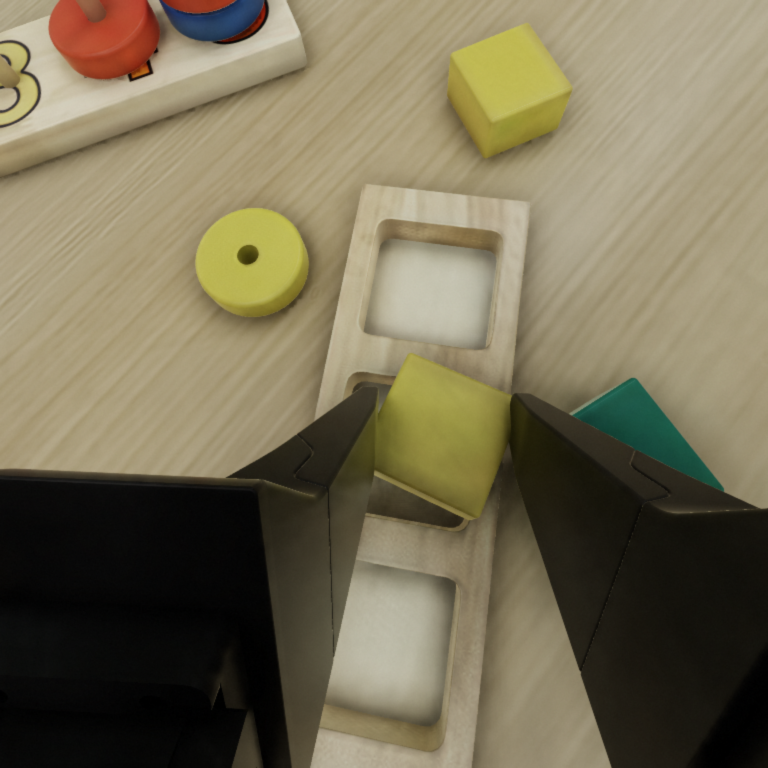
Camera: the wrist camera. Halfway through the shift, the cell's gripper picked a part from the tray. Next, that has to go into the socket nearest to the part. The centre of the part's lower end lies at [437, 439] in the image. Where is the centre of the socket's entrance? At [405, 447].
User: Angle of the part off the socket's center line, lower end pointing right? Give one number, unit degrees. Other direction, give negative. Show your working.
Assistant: Lower end at [437, 439]
10 mm back along its center line: [441, 429]
If it were straight, that would be at [439, 434]
The difference has a component of 2.5 px right
At about 4.12 px/mm, that's 2.5 / 4.12 = 0.6 mm
Its top leans asin(0.6 / 10) = 3° that way, so its lower end points left
=> -3

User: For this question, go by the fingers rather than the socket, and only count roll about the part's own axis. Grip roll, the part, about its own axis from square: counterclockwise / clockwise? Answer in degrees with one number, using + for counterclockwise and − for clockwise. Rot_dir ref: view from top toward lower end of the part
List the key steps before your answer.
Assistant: Across its lower end, its midline runs from [383, 414] to [493, 464]
Square in the fingers, that would run from [377, 436] to [497, 441]
So it's rolled about 23° clockwise
=> -23

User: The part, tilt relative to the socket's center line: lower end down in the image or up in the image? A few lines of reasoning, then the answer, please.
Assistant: Lower end at [437, 439]
10 mm back along its center line: [441, 429]
If it were straight, that would be at [439, 434]
The difference has a component of 4.4 px up in the image
At about 4.09 px/mm, that's 4.4 / 4.09 = 1.1 mm
Its top leans asin(1.1 / 10) = 6° that way, so its lower end points down in the image
=> down

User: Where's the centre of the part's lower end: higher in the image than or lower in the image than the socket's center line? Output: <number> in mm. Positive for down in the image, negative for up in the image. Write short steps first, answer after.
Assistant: Lower end at [437, 439], socket at [405, 447]
Gap along the axis ≈ 5.1 mm
Pushed straight in, it lands at [436, 441]
Its miss has a component of 6.1 px up in the image
Scale that way ≈ 3.63 px/mm
Offset = 6.1 / 3.63 = 1.7 mm
=> -1.7

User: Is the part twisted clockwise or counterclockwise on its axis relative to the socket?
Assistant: clockwise

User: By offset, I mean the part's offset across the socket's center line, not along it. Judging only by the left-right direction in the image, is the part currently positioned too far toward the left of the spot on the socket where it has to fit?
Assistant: No

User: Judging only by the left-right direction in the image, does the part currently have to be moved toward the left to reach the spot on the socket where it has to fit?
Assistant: Yes

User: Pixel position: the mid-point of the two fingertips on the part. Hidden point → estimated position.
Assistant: [438, 409]

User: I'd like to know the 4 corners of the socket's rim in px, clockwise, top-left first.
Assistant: [348, 369], [486, 389], [468, 535], [321, 507]

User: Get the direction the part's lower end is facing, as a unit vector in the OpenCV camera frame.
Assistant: [0.00, 0.34, 0.94]

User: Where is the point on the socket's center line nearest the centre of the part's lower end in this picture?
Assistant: [405, 445]
